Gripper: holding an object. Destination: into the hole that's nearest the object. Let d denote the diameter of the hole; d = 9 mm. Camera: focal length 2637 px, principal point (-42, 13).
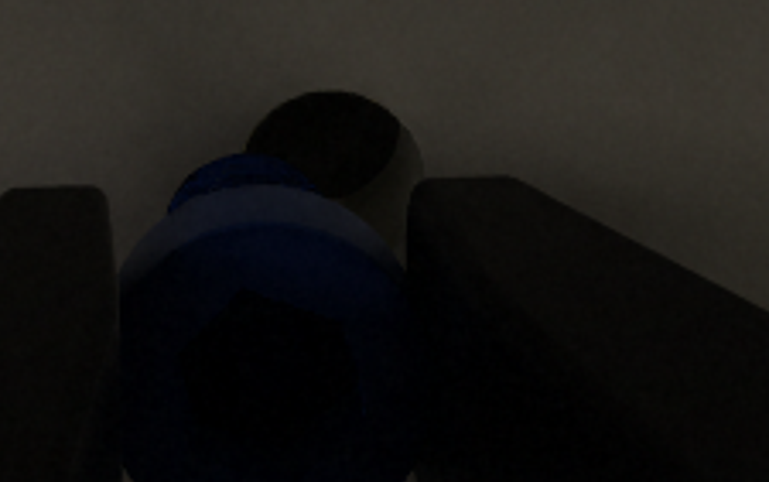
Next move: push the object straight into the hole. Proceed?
No. Tilt the object's back end 3 degrees toward the bottom of the picture, pivoting on its leading end. Shift the object 4.1 mm to the right and 2.2 mm toward the top of the picture. Then guide it straight in.
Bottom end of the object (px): (247, 233)
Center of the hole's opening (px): (330, 181)
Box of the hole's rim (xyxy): [239, 92, 422, 270]
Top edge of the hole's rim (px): (332, 91)
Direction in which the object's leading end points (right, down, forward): [0.08, -0.13, 0.99]
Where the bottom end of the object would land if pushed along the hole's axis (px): (246, 223)
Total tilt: 3 degrees
